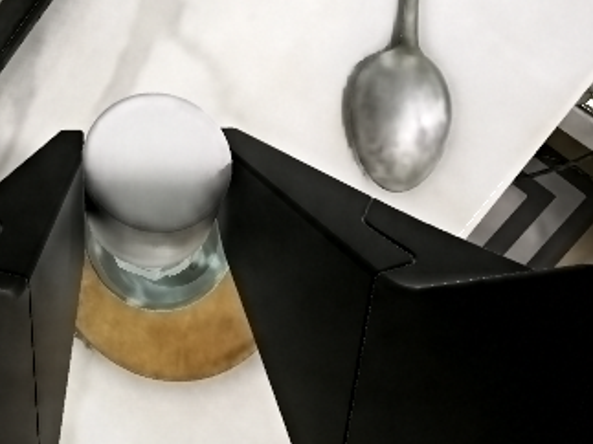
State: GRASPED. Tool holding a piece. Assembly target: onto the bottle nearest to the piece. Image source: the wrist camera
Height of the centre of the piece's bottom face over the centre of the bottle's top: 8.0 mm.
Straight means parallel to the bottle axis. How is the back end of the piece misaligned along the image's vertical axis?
Tilted up
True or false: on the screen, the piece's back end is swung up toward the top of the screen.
True
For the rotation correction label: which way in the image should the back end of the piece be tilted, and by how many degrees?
Left, 7°
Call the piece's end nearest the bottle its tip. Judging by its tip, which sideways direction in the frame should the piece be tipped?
Right
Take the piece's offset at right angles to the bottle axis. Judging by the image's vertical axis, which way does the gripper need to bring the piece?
Down
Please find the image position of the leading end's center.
(149, 202)
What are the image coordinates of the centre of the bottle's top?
(150, 229)
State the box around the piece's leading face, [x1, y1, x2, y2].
[84, 143, 214, 268]
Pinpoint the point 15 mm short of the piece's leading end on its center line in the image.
(154, 170)
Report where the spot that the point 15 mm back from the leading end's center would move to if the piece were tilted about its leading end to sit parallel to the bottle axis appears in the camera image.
(143, 197)
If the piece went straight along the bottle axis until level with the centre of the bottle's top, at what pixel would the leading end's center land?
(151, 204)
